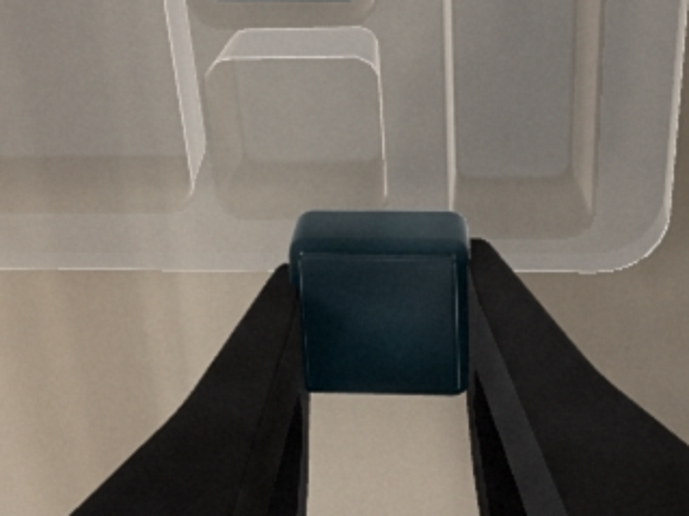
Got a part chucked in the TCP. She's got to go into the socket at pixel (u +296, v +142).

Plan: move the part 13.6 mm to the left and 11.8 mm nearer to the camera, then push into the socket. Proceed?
No. Swing the part's tail end 6° further from the camera, pivoting on its leading end. Then make that move, and slide it straight in.
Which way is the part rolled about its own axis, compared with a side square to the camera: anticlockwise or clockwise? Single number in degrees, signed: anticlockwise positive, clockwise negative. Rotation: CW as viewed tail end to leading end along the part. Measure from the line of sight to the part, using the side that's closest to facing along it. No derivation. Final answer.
6
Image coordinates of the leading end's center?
[383, 277]
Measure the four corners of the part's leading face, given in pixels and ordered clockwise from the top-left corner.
[297, 203], [466, 204], [467, 348], [307, 346]
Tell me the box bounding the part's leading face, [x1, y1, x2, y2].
[297, 203, 467, 348]
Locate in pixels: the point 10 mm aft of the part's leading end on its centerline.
[379, 327]
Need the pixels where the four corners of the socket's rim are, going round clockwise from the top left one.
[198, 61], [378, 57], [388, 218], [220, 219]
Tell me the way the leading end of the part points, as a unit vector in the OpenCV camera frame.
[0.09, -0.30, 0.95]
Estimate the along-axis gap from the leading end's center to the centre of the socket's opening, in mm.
8.4 mm
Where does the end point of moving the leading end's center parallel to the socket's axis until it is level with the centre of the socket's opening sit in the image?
[387, 236]
